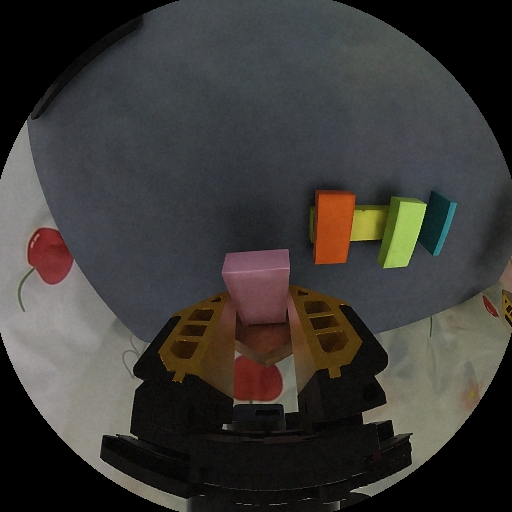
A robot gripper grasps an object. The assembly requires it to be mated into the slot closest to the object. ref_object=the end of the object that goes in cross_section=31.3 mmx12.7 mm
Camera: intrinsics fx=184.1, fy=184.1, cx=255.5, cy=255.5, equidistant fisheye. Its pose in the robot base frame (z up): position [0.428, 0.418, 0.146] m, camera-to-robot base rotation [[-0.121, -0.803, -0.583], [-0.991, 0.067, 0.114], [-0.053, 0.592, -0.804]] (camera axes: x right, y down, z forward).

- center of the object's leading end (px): [264, 316]
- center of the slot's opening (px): [265, 318]
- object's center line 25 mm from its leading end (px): [262, 300]
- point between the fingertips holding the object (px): [261, 295]
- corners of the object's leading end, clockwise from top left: [243, 310], [285, 307], [286, 322], [243, 325]
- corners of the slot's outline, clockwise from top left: [244, 311], [286, 309], [287, 325], [242, 326]
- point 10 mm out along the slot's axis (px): [263, 310]
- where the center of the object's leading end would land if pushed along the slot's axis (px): [264, 317]
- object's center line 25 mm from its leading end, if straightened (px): [261, 294]
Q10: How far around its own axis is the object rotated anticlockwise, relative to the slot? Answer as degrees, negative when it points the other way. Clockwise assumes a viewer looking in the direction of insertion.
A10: 2
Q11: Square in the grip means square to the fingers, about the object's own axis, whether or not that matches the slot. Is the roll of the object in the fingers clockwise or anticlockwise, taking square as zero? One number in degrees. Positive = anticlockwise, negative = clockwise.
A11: 0
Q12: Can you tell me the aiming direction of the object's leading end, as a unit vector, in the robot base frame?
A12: [-0.98, 0.03, -0.19]
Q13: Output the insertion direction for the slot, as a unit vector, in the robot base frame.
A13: [-1.00, 0.00, 0.00]
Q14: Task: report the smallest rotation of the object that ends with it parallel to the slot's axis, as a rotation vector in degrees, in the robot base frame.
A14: [0, 11, 2]
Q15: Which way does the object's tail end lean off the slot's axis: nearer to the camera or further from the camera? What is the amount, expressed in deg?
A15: 11° nearer
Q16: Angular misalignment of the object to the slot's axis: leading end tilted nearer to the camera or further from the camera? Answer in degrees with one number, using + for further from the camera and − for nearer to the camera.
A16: 11
